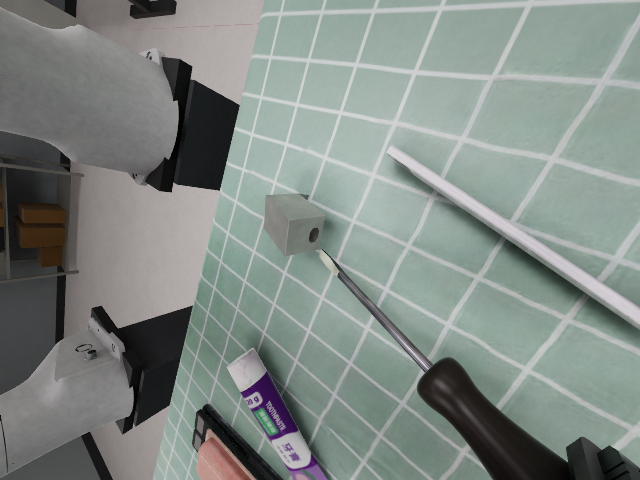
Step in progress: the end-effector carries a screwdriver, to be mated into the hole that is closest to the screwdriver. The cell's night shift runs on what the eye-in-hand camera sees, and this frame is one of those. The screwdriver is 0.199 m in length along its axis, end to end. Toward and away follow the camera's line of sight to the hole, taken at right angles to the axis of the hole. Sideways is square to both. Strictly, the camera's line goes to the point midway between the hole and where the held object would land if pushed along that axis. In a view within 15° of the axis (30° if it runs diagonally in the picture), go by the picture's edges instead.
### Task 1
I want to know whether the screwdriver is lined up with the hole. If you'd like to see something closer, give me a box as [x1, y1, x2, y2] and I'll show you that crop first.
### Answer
[260, 210, 360, 310]
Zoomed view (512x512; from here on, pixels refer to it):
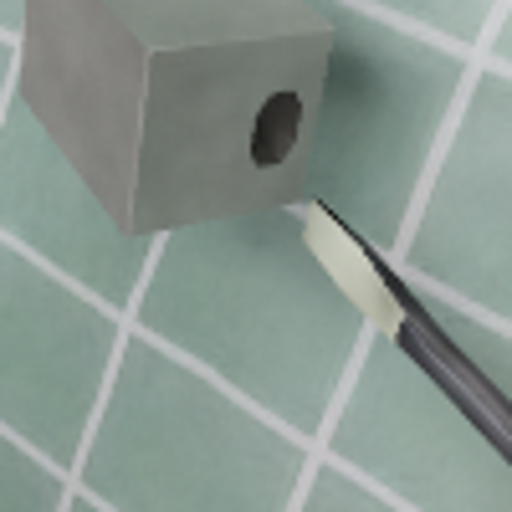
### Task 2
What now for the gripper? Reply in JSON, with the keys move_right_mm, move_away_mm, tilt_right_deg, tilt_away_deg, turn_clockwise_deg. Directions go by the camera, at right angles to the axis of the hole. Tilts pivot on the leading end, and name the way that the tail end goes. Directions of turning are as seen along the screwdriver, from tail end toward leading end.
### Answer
{"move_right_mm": 5.8, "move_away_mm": -8.3, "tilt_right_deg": 0, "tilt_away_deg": -1, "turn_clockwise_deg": 0}
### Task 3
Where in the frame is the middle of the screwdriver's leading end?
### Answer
(309, 218)
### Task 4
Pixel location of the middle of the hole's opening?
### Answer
(276, 129)
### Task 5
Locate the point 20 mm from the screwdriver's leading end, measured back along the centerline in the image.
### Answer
(385, 300)
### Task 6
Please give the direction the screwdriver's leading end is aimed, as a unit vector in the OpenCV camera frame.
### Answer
[-0.53, -0.53, 0.66]
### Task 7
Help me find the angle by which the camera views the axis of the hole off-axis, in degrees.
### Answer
45
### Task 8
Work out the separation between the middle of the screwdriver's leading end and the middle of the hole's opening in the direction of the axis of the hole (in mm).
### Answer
10
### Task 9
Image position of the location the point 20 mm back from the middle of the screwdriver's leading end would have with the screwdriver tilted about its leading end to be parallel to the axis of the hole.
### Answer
(384, 298)
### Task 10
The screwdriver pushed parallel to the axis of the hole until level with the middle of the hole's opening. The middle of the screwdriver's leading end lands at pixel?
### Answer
(275, 182)
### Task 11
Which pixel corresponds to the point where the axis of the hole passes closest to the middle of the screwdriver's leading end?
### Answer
(311, 164)
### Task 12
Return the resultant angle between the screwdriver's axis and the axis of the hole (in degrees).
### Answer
1
